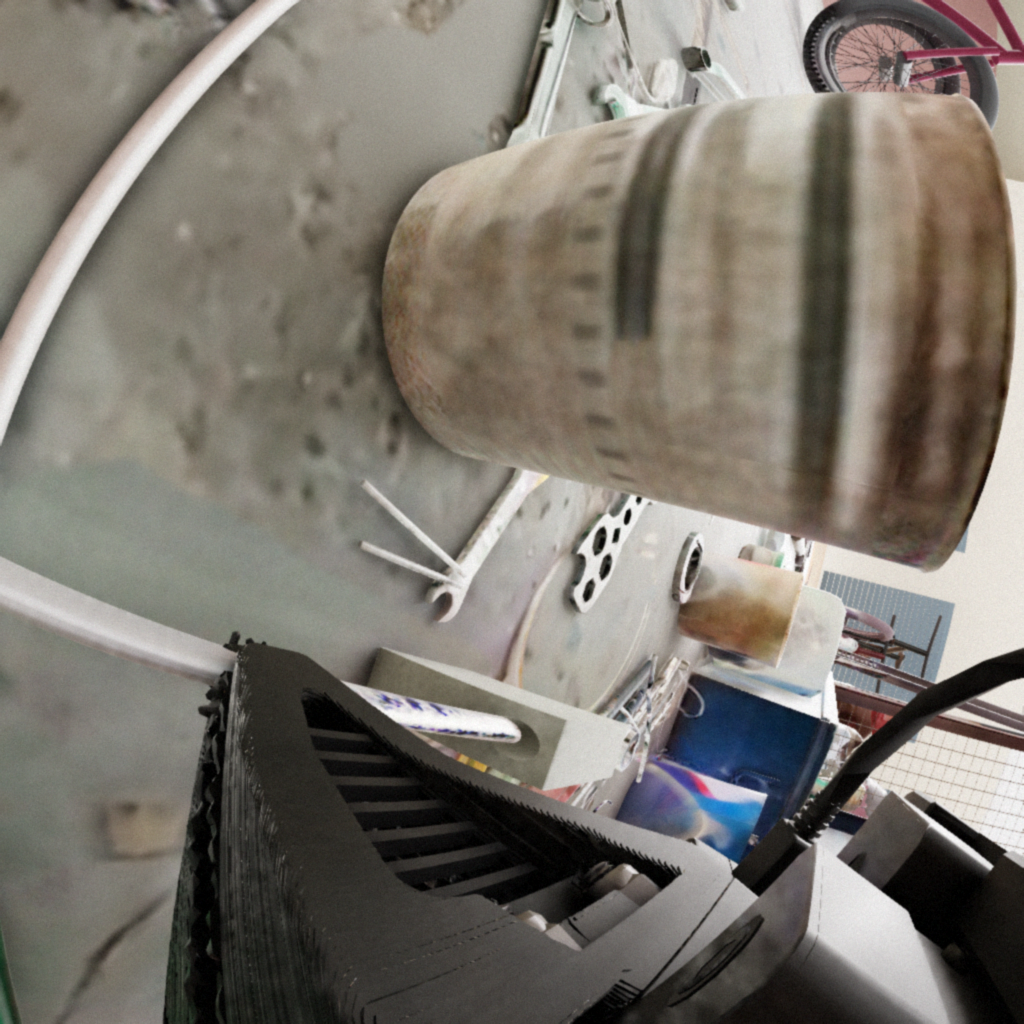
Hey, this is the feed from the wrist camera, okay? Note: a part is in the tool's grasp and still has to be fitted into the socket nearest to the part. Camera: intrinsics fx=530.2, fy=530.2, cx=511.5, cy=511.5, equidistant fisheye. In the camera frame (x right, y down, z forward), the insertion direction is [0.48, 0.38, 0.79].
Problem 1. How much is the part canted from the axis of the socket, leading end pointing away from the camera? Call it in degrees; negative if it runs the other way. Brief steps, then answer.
If it were straight, the part would be seen about 29° from end-on
It's seen about 35° from end-on
Its rear end leans 35 - 29 = 6° farther from the camera, so its leading end points closer to the camera
=> -6
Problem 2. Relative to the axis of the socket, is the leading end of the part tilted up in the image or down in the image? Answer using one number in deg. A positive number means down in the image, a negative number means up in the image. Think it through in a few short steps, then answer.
Leading end at (504, 729)
50 mm back along its center line: (366, 704)
If it were straight, that would be at (381, 717)
The difference has a component of 11.5 px up in the image
At about 4.83 px/mm, that's 11.5 / 4.83 = 2.4 mm
Its rear end leans asin(2.4 / 50) = 3° that way, so its leading end points down in the image
=> 3
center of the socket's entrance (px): (512, 738)
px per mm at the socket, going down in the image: 3.4
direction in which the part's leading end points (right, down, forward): [0.55, 0.41, 0.73]
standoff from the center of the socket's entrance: 4.7 mm
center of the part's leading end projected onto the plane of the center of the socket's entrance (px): (512, 729)
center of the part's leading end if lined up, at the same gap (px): (504, 737)
